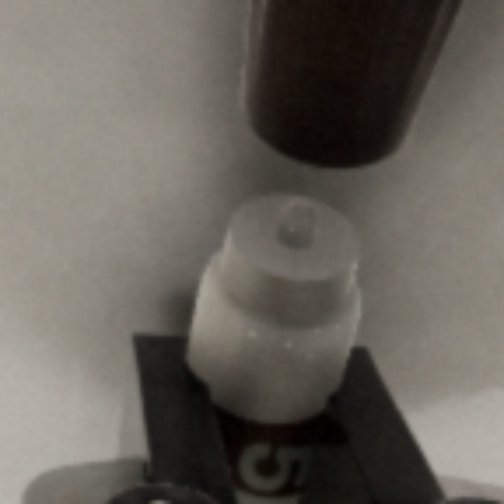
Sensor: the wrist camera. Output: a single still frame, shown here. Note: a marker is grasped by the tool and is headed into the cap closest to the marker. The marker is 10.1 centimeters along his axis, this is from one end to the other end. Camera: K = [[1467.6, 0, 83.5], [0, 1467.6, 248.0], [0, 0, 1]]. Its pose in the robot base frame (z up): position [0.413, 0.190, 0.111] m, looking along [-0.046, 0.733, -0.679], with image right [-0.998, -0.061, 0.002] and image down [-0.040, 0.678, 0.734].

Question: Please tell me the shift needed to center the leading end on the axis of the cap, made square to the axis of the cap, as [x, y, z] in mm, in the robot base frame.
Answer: [0.0, 0.0, 0.0]

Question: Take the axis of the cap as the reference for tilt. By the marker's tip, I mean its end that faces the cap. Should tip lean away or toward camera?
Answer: toward

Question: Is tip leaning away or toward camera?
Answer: away

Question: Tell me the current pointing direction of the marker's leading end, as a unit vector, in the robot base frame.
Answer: [-0.03, -0.99, -0.11]

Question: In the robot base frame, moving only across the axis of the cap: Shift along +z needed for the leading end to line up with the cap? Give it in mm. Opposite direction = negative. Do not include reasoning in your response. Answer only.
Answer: 0.0

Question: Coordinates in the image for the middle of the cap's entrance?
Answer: (325,110)

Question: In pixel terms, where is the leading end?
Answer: (302,206)

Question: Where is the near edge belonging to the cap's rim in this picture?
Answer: (312,162)

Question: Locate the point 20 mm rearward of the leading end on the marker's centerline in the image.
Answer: (267,349)

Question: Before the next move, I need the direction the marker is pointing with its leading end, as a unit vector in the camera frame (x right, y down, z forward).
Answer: [0.09, -0.75, -0.65]

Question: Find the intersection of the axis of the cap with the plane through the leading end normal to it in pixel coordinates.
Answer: (301,206)

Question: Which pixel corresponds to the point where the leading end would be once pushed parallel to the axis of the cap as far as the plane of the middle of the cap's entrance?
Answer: (325,110)
